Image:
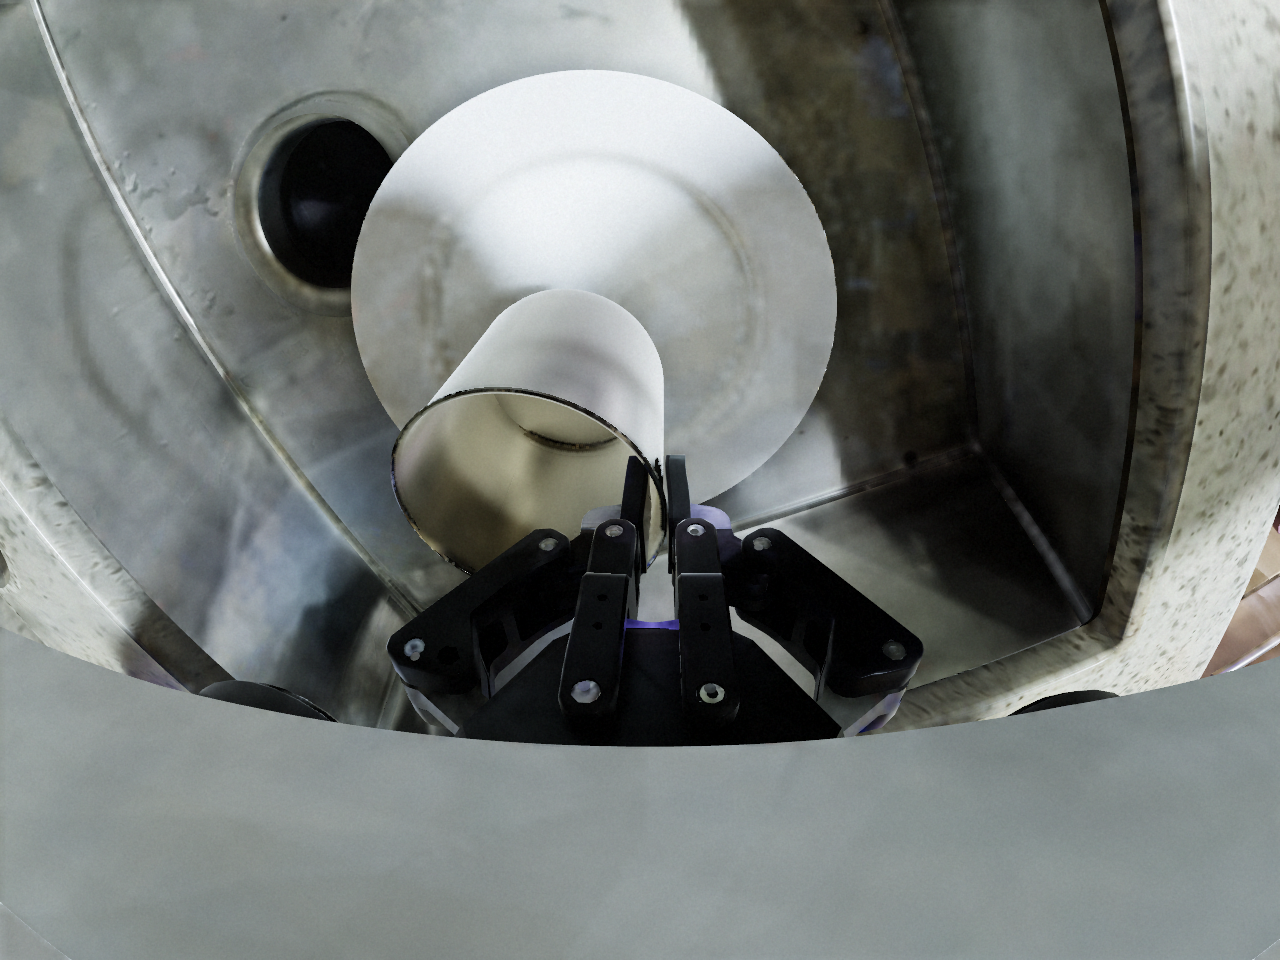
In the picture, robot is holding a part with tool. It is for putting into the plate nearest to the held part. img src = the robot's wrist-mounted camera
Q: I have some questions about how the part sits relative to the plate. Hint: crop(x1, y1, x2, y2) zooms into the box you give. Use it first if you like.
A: crop(260, 0, 1010, 750)
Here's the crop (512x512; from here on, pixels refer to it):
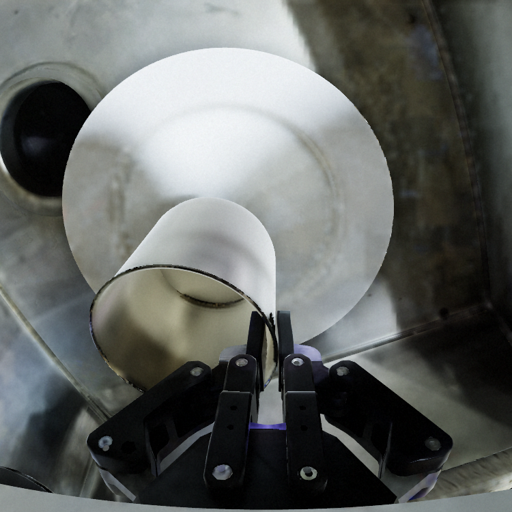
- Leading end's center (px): (213, 254)
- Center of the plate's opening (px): (219, 227)
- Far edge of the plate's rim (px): (189, 349)
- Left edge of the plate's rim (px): (68, 193)
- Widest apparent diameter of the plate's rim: 314 px
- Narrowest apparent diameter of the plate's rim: 290 px
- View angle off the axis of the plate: 23°
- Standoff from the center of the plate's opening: 13 mm
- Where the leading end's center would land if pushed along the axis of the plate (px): (215, 245)
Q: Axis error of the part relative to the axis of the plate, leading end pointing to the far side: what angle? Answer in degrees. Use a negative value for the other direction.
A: -7
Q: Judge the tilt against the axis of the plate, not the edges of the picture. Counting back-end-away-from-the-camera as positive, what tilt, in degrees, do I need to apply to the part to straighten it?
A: -7 degrees
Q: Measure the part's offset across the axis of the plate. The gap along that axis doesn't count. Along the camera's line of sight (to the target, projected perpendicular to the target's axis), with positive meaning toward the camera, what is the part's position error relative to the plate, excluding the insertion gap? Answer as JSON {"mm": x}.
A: {"mm": -13}
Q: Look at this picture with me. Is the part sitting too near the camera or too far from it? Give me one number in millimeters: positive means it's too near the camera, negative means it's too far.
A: -13 mm
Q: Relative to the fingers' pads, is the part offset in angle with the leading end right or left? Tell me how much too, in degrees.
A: Right, 1°
